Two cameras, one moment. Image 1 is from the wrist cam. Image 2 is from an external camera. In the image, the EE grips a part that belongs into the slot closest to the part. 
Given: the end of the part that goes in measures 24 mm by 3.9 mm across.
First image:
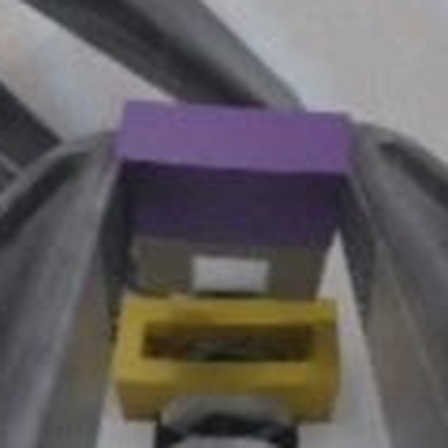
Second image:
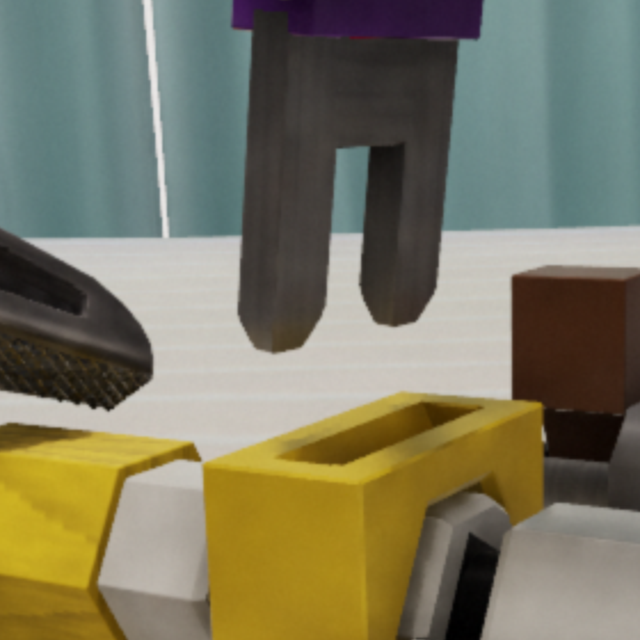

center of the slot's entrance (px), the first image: (228, 342)
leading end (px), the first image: (229, 293)
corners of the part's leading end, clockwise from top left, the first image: (151, 278), (310, 289), (309, 306), (148, 294)
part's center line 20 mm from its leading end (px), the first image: (231, 233)
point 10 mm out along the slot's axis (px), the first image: (228, 312)
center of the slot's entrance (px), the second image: (385, 430)
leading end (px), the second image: (340, 335)
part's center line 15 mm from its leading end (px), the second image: (353, 156)
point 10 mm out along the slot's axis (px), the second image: (382, 313)
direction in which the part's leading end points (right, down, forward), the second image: [-0.06, 0.95, 0.31]
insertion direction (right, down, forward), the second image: [0.04, 0.96, 0.26]
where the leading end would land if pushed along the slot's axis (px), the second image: (343, 426)
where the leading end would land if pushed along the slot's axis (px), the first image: (229, 318)
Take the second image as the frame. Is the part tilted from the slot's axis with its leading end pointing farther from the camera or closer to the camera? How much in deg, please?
2.8° farther
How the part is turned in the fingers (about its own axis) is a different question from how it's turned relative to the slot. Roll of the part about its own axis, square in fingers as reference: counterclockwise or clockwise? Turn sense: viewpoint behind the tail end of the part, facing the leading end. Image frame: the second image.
clockwise
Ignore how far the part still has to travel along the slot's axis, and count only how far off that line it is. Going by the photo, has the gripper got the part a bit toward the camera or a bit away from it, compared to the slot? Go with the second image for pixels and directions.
A bit away from the camera, 2 mm.
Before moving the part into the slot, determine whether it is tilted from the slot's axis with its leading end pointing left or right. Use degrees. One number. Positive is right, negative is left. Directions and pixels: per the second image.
-6.1
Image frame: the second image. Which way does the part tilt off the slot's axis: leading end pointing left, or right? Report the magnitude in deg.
6.1° left
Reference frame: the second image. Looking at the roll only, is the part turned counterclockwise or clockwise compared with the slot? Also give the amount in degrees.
3.8° clockwise
